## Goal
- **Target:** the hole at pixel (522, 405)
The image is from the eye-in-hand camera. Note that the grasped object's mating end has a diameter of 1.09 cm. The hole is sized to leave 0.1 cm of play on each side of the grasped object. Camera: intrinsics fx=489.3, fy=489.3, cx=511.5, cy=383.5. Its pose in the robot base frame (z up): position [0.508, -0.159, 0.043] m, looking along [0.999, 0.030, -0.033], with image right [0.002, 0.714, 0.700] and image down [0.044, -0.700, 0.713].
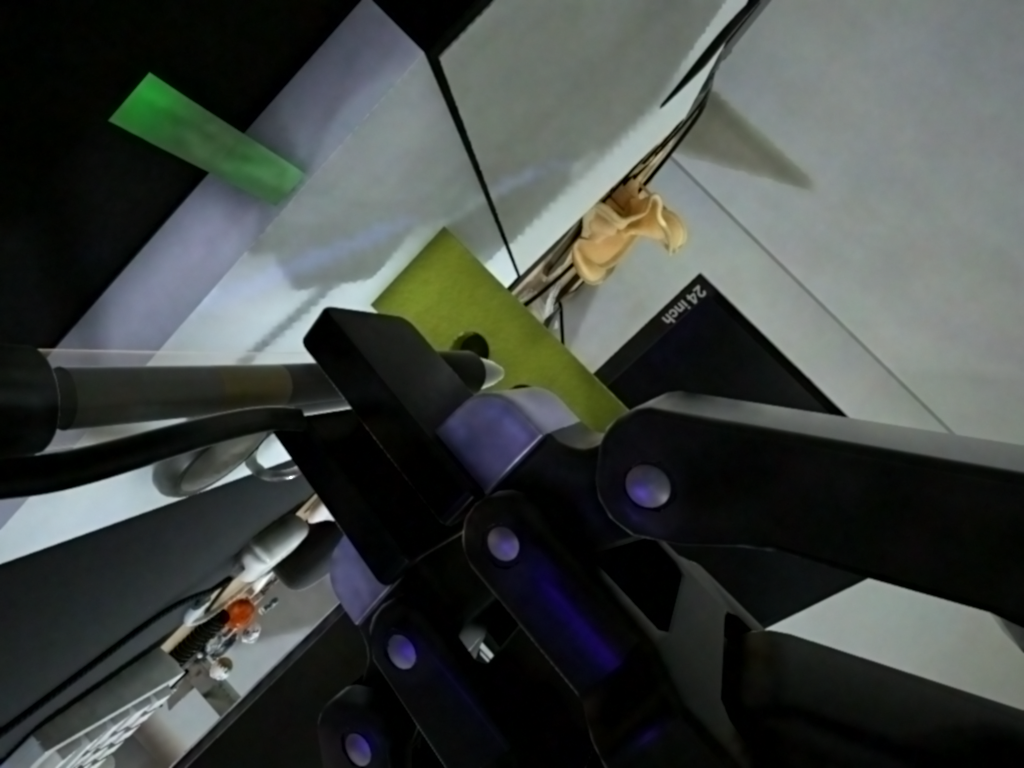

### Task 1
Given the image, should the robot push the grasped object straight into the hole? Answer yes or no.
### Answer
No. Swing the grasped object's back end 20 degrees to the right, pivoting on its leading end. Shift the grasped object 6 mm to the right and 10 mm toward the bottom of the picture. Then slide it straight in.

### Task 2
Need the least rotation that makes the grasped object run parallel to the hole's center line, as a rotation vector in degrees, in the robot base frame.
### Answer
[-2, 13, -14]

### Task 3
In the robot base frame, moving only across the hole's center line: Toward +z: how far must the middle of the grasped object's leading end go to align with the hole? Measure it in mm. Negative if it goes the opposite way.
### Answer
11

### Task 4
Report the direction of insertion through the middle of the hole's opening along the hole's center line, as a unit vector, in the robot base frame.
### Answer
[0.99, 0.13, 0.00]

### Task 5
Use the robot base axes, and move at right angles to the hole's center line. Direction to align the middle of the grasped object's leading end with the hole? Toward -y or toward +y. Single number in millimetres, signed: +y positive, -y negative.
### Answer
-3

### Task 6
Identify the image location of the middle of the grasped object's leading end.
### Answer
[498, 372]

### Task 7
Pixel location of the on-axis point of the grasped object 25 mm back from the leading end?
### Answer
[450, 375]

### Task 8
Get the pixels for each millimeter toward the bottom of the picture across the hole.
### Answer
3.2

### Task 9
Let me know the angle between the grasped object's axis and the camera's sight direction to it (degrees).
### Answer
26

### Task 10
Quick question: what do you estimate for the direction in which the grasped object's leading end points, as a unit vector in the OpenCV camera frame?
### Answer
[0.42, -0.04, 0.91]

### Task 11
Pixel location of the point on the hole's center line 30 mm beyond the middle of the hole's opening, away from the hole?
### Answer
[513, 416]

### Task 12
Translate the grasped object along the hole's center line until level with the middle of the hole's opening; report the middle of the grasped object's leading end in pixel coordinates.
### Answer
[504, 371]

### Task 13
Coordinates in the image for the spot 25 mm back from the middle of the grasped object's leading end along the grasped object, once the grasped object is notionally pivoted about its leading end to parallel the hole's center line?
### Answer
[485, 375]
